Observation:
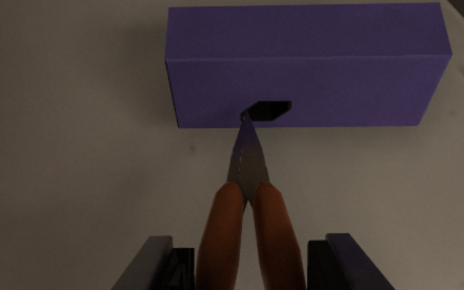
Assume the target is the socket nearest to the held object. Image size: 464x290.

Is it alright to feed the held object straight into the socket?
No. Swing the held object's back end 14 degrees away from the camera, pivoting on its leading end. Move the held object 5 mm right and 5 mm away from the camera. Then slide it straight in.

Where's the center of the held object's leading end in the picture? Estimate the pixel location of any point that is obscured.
[246, 110]

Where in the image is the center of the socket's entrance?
[265, 111]

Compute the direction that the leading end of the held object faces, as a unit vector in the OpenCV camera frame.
[0.00, -0.75, 0.66]

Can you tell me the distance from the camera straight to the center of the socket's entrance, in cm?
13.2 cm

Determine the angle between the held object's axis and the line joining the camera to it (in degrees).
38 degrees

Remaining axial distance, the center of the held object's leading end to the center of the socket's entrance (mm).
4 mm

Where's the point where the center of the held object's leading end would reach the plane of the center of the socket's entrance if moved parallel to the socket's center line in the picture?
[245, 98]
